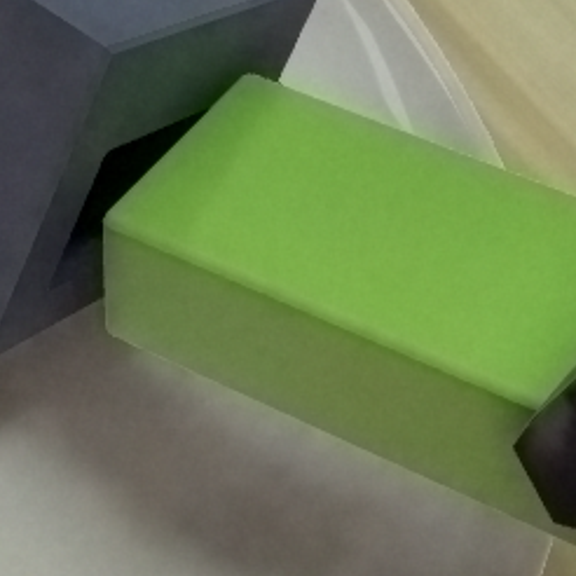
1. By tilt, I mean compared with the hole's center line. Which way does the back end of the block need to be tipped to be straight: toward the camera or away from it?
The back end needs to be tipped away from the camera.
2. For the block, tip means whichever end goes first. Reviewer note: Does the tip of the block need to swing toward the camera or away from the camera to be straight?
The tip needs to swing 6° toward the camera.
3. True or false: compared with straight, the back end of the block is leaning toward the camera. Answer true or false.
true
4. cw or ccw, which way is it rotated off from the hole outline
ccw
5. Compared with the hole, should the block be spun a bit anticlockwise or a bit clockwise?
clockwise
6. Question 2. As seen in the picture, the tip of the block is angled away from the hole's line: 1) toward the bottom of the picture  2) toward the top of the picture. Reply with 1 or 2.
1
